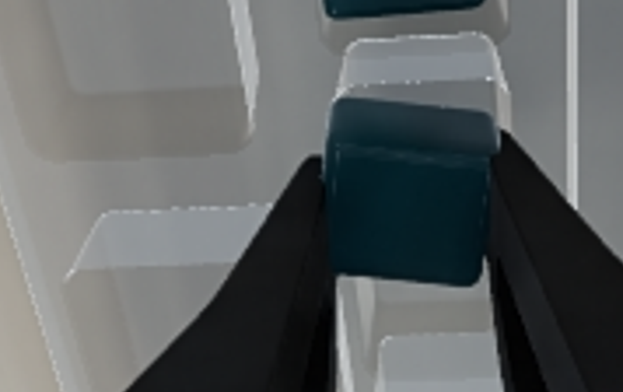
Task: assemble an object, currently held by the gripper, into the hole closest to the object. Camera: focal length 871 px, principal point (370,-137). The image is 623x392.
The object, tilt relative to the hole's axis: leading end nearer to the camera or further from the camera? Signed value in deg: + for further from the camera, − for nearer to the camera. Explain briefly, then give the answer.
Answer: Leading end at (405,163)
10 mm back along its center line: (406,221)
If it were straight, that would be at (406,223)
The difference has a component of 2.9 px nearer to the camera
At about 6.7 px/mm, that's 2.9 / 6.7 = 0.4 mm
Its tail end leans asin(0.4 / 10) = 2° that way, so its leading end points further from the camera
=> 2

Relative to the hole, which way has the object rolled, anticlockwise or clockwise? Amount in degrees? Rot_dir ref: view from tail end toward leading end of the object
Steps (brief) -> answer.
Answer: Across its leading end, its midline runs from (325,155) to (485,172)
Matched to the hole, that would run from (326,167) to (486,159)
So it's rolled about 11° clockwise
=> 11 degrees clockwise

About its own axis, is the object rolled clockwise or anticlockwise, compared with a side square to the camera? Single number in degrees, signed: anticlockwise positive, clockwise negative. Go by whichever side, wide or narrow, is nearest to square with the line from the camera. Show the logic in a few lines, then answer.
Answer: Across its leading end, its midline runs from (325,155) to (485,172)
Square to the camera, that would run from (325,163) to (486,164)
So it's rolled about 7° clockwise
=> -7
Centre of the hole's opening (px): (425,160)
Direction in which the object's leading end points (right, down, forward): [0.03, -0.34, 0.94]
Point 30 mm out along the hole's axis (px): (433,378)
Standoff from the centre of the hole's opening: 0.7 mm
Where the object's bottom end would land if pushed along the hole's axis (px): (405,160)
